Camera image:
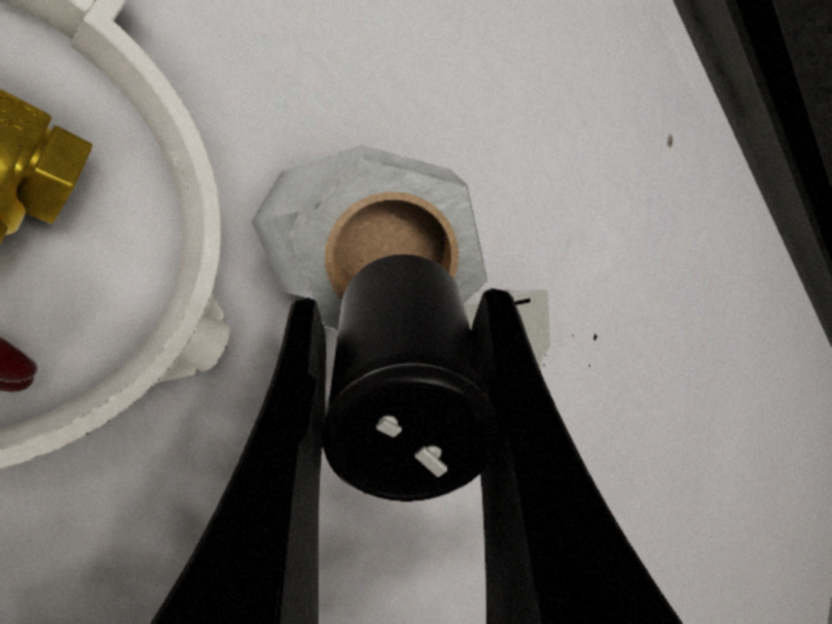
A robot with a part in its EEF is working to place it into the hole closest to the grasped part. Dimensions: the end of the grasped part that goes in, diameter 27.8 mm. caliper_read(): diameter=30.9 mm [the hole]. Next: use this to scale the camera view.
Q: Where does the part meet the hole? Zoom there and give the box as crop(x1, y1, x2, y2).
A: crop(220, 180, 590, 550)
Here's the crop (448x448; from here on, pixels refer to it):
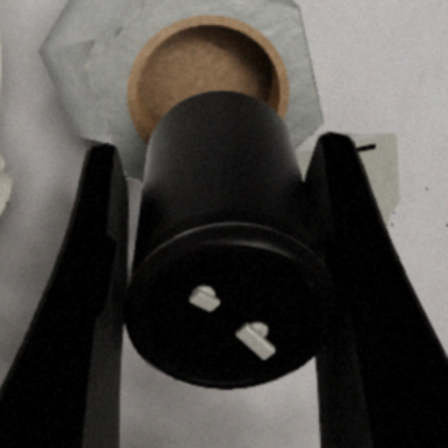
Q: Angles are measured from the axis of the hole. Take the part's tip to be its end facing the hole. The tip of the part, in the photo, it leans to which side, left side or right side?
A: right
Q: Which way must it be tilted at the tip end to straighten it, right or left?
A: left
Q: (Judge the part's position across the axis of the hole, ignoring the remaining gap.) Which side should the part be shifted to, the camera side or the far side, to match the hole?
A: The camera side, 5.5 mm.
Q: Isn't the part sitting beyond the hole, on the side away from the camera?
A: Yes
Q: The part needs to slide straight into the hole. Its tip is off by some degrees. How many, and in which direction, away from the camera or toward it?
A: 7.0 degrees, toward the camera.
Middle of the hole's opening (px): [209, 96]
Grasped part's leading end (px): [220, 153]
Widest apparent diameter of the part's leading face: 144 px
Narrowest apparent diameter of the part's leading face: 123 px
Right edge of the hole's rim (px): [279, 82]
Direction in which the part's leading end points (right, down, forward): [-0.05, -0.52, 0.85]
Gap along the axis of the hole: 18.5 mm
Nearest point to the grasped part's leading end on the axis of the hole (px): [215, 127]
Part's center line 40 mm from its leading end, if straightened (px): [244, 268]
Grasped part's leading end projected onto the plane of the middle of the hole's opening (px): [213, 120]
